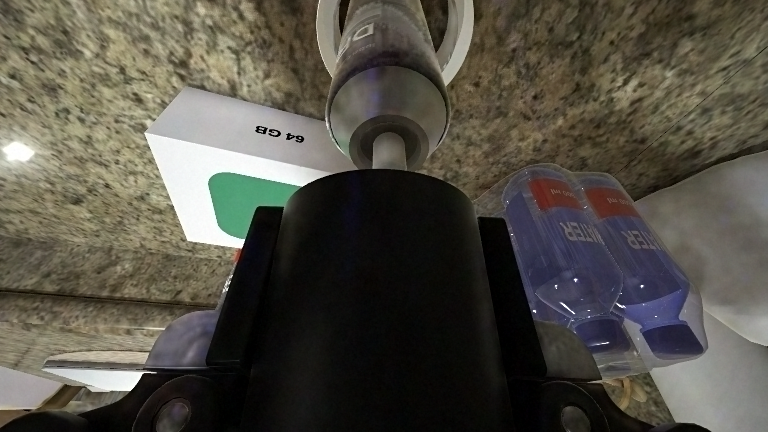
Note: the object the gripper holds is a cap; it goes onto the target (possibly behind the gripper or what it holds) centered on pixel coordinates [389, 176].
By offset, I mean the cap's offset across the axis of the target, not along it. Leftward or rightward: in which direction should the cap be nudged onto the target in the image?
Rightward
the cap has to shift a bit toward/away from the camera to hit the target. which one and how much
away, 3.9 mm
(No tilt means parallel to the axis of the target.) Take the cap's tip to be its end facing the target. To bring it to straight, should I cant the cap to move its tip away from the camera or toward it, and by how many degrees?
Tip away from the camera, 10°
